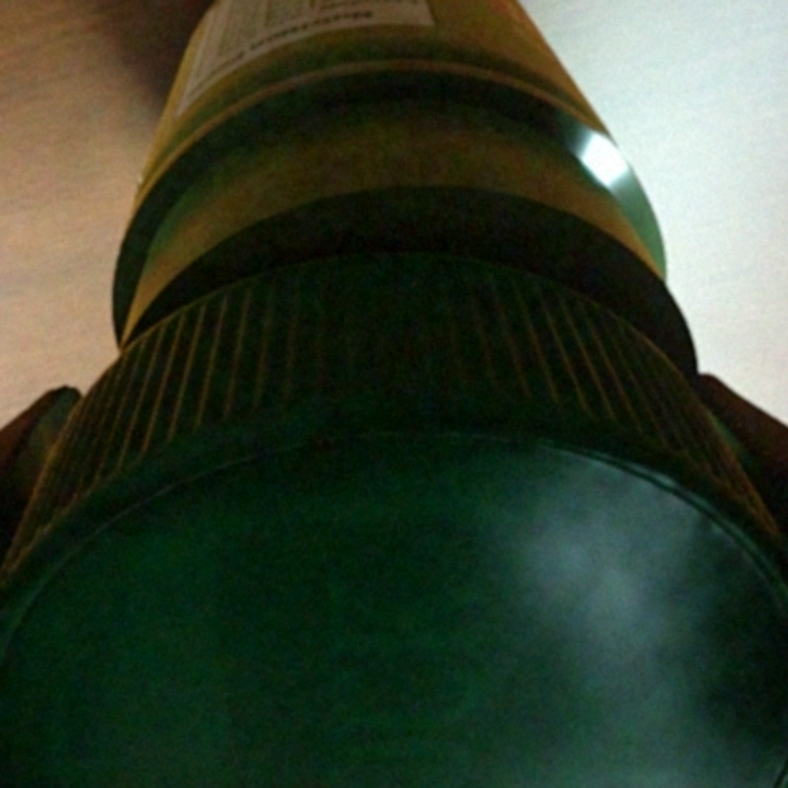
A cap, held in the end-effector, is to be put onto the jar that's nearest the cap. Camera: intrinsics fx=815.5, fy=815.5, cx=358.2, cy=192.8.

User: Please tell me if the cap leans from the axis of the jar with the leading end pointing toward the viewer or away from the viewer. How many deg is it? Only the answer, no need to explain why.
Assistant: 8.5 deg away
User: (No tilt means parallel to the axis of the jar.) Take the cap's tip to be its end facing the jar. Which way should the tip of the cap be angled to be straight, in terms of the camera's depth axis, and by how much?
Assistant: Toward the camera, 8.5°
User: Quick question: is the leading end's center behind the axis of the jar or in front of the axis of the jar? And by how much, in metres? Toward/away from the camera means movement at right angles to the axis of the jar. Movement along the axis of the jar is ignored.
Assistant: 0.0078 m behind
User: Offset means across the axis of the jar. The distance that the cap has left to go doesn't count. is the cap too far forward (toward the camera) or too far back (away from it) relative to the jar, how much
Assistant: too far back, 7.8 mm
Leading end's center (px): (385, 553)
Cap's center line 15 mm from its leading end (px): (395, 698)
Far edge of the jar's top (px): (422, 612)
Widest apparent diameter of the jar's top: 599 px
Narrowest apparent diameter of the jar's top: 423 px
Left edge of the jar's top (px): (112, 469)
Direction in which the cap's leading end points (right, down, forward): [-0.03, -0.39, 0.92]
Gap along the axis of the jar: 0.0072 m
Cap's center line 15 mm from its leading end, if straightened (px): (398, 714)
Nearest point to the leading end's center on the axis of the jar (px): (414, 498)
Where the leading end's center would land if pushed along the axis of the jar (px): (380, 493)
